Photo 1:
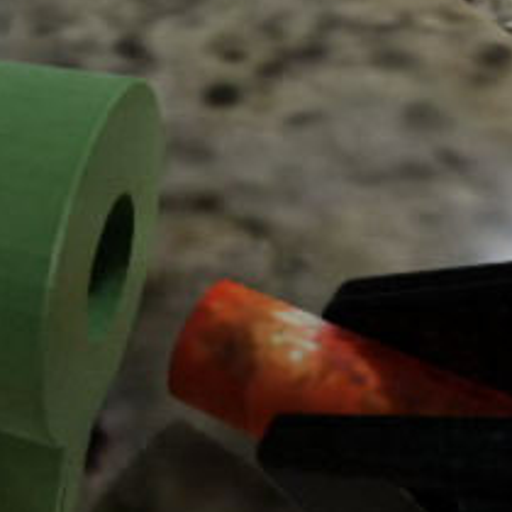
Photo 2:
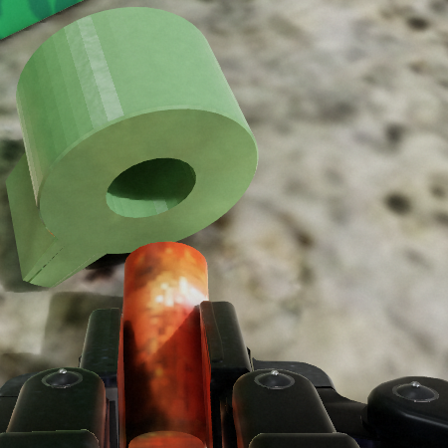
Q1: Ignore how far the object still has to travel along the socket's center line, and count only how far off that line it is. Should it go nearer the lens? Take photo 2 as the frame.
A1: Yes
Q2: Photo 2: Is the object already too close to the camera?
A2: No
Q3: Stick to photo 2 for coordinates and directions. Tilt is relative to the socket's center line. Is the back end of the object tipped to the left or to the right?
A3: left
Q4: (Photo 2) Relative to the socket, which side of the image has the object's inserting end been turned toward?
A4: Right
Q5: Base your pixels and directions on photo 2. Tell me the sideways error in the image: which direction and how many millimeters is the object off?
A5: Left, 2 mm
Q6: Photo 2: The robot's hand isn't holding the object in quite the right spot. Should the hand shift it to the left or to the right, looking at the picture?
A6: It should shift it to the right.
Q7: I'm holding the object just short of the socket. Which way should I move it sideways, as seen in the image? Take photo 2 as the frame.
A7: Right.
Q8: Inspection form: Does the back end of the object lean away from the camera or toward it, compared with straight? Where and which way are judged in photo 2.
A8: The back end leans 9° toward the camera.
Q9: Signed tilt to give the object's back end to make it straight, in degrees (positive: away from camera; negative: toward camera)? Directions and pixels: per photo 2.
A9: +9°
